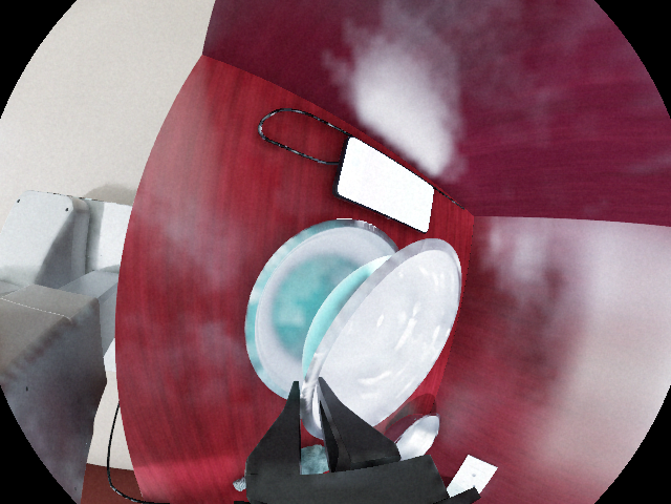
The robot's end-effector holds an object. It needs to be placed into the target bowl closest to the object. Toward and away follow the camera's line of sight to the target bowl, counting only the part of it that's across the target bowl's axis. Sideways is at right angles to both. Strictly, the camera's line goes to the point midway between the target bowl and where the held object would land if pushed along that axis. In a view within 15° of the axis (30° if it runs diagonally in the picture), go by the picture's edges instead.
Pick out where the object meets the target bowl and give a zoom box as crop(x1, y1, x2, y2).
crop(220, 140, 510, 430)
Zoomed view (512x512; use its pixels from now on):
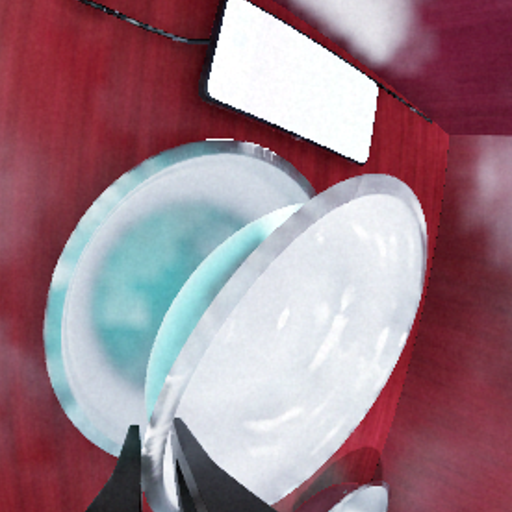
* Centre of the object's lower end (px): (249, 328)
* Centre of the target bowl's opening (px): (223, 319)
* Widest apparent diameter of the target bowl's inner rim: 318 px
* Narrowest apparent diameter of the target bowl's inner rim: 253 px
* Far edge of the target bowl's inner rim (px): (311, 362)
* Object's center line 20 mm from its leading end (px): (278, 348)
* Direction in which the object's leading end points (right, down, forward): [-0.61, -0.27, 0.75]
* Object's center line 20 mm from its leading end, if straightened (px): (276, 342)
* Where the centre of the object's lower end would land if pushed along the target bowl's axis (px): (224, 316)
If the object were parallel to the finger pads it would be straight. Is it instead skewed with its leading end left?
Yes
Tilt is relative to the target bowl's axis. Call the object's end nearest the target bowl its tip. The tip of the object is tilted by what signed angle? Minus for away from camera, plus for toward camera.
+11°
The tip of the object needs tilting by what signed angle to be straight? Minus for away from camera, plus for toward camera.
-11°
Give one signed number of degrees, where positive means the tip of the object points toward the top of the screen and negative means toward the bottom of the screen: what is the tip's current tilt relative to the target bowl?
6
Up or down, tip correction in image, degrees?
Down 6°
